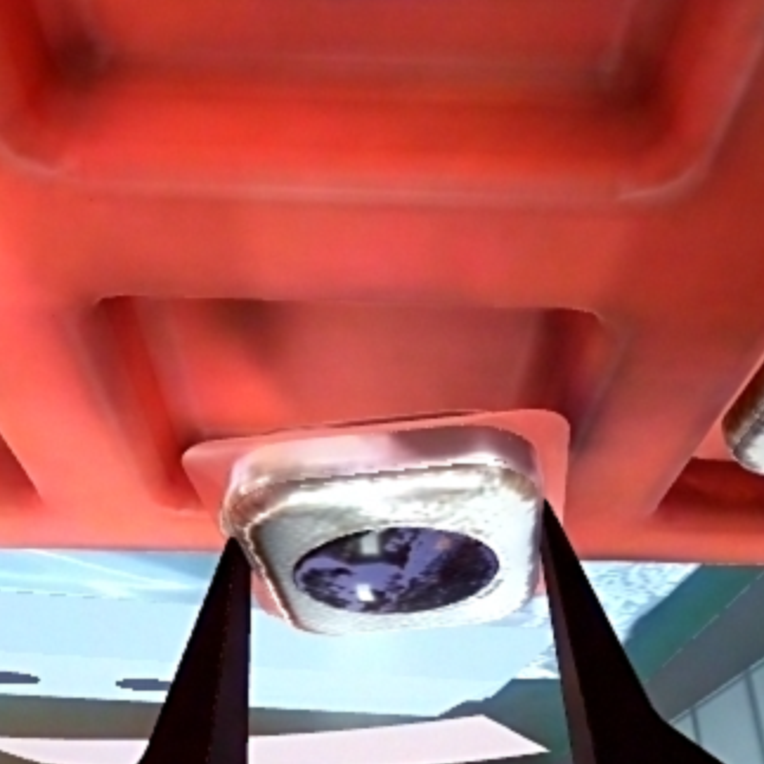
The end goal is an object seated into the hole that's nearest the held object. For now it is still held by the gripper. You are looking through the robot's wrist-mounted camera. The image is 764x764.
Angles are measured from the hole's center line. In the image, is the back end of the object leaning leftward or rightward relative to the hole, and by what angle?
Rightward, 3°
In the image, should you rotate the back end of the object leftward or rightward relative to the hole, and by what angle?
Leftward, 3°
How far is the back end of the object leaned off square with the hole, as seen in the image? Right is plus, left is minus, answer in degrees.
3°
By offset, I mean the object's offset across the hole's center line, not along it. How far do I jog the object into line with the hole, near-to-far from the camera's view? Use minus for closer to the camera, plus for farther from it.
-8.6 mm
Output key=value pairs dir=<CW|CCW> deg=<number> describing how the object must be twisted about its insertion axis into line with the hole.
dir=CW deg=9
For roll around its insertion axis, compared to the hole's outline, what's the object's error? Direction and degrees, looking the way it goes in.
Counterclockwise 9°
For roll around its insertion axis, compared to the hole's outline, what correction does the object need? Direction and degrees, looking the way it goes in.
Clockwise 9°
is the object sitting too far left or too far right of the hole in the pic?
too far right
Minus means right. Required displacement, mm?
5.9 mm
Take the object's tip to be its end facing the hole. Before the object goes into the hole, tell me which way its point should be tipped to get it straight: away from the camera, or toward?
Toward
